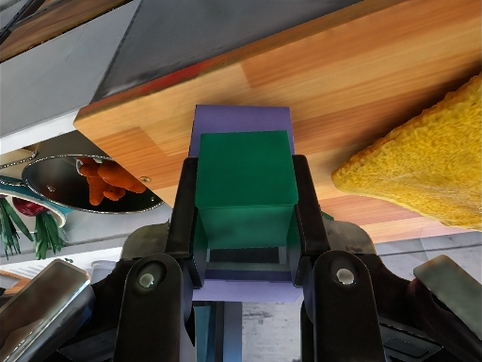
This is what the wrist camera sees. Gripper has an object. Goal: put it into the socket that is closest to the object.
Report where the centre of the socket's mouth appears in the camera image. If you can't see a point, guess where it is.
(246, 225)

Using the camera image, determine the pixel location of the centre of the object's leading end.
(246, 212)

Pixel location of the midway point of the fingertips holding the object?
(246, 171)

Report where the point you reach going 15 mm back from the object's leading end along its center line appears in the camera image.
(246, 191)

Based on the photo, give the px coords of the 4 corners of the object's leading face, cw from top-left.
(210, 183), (280, 180), (289, 247), (207, 250)

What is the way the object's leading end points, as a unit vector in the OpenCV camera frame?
[0.03, 0.58, 0.81]

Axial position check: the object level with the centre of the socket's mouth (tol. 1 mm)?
No

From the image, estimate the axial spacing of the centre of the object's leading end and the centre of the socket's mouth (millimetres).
4

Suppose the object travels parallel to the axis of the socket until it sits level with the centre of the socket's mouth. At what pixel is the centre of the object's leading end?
(246, 217)

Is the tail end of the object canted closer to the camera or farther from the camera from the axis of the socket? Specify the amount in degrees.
1° farther

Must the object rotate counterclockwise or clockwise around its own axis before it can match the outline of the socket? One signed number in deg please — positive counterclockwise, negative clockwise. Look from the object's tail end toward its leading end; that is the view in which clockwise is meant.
-2

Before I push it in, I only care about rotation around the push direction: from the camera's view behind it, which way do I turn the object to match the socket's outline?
Clockwise

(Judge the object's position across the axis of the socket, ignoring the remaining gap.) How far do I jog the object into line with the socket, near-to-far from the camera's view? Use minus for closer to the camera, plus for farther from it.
-3 mm

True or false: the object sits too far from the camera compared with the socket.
True

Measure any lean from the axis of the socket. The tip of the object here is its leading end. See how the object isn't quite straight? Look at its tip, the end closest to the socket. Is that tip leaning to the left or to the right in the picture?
Right
